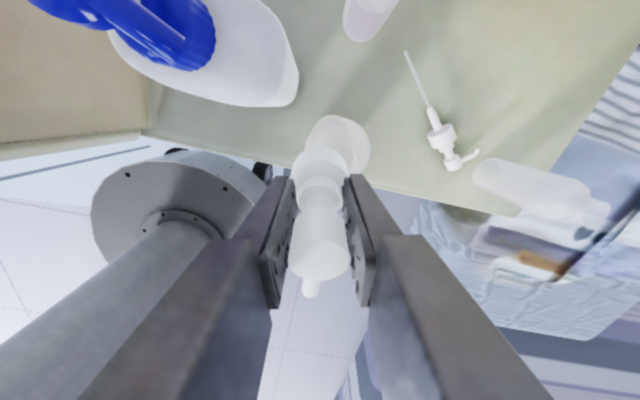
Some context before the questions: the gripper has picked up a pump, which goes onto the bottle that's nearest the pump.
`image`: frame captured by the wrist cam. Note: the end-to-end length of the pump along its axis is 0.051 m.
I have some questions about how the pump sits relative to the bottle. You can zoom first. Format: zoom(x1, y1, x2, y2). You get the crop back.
zoom(230, 90, 410, 270)
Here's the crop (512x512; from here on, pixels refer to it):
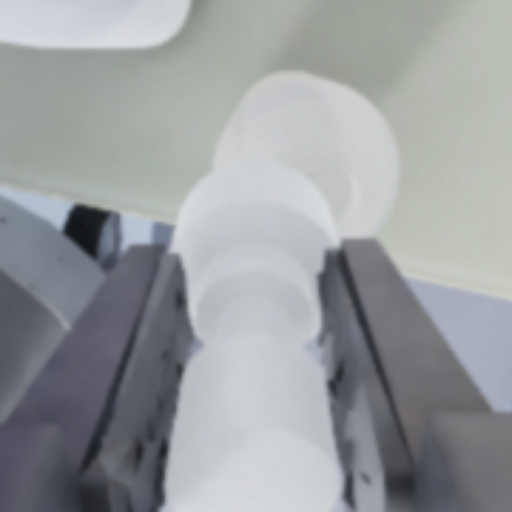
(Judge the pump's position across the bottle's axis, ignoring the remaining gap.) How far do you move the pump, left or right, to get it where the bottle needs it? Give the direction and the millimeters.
11 mm right
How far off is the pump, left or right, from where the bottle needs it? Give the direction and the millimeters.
11 mm left
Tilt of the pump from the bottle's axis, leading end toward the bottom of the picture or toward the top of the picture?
up
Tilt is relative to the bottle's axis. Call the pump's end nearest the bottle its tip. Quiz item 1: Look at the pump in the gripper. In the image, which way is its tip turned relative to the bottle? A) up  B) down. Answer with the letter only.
A
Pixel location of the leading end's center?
(255, 234)
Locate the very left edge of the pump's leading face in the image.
(178, 234)
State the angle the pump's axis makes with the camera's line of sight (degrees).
28
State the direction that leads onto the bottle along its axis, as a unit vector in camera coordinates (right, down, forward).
[0.02, -0.40, 0.92]
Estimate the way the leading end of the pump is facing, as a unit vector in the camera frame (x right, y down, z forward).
[0.01, -0.59, 0.81]
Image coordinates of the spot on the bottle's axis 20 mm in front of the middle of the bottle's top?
(316, 211)
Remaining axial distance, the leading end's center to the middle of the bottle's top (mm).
Can't tell exactly from nearly end-on: about 29 to 43 mm. A look from the side would settle it.
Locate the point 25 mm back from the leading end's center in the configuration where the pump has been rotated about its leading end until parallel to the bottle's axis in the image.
(252, 291)
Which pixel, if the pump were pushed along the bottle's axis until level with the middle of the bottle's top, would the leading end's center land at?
(258, 185)
